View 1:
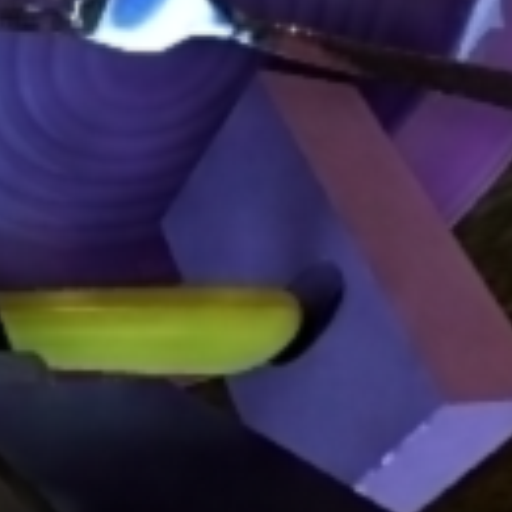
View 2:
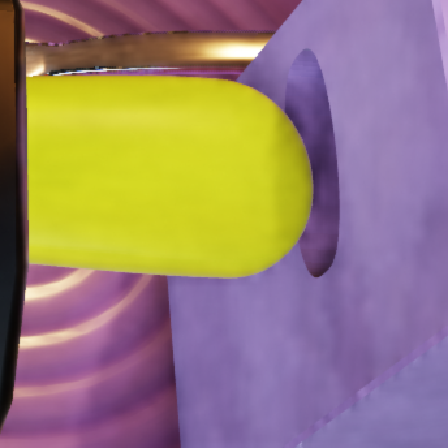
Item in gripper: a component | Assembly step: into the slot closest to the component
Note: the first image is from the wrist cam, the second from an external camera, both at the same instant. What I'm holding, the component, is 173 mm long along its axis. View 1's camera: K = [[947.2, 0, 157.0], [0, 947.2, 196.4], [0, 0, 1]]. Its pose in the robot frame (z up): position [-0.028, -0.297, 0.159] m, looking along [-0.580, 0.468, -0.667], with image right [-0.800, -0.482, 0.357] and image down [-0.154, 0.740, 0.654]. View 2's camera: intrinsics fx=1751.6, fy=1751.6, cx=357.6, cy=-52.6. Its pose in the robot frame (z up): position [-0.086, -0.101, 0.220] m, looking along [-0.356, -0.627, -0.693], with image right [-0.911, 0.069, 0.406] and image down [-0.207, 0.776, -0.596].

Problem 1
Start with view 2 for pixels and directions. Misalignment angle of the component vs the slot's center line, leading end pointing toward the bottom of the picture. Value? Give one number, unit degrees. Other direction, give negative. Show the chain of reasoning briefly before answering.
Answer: Leading end at (309, 179)
20 mm back along its center line: (140, 171)
If it were straight, that would be at (142, 169)
The difference has a component of 2.4 px toward the bottom of the picture
At about 9.3 px/mm, that's 2.4 / 9.3 = 0.3 mm
Its back end leans asin(0.3 / 20) = 1° that way, so its leading end points toward the top of the picture
=> -1
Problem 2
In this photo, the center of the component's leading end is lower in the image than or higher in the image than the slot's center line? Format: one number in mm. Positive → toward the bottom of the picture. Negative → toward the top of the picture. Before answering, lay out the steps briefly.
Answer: Leading end at (309, 179), slot at (310, 160)
Gap along the axis ≈ 1.4 mm
Pushed straight in, it lands at (320, 180)
Its miss has a component of 19.1 px toward the bottom of the picture
Scale that way ≈ 8.81 px/mm
Offset = 19.1 / 8.81 = 2.2 mm
=> +2.2
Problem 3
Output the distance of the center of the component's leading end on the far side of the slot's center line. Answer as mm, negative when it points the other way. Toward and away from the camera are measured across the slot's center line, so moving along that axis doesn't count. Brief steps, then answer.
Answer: View 2: leading end at (309, 179), slot at (310, 160)
View 1: leading end at (290, 331), slot at (301, 313)
Let g be the gap along the axis, d the offset away from view 2's camera, and s the offset downward in view 2
s ≈ 2.2 mm
In view 2 it looks 0.0 mm out along the axis: 0.91 g + 0.41 d = 0.0
In view 1 it looks 3.4 mm across the axis (down is positive): -0.98 d + 0.19 s = 3.4
Solving: g = 1.4 mm, d = -3.0 mm
=> -3.0
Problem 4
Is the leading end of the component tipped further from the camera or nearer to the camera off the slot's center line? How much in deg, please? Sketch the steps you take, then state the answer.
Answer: If it were straight, the component would be seen about 66° from end-on
It's seen about 67° from end-on
Its back end leans 67 - 66 = 1° further from the camera, so its leading end points nearer to the camera
=> 1 deg nearer
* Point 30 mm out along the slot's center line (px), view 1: (167, 313)
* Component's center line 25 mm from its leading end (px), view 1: (179, 330)
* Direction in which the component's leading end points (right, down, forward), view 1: [0.86, 0.08, 0.50]
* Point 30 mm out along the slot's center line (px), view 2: (58, 143)
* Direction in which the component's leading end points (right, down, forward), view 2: [0.91, 0.10, 0.41]
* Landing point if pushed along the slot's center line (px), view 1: (296, 331)
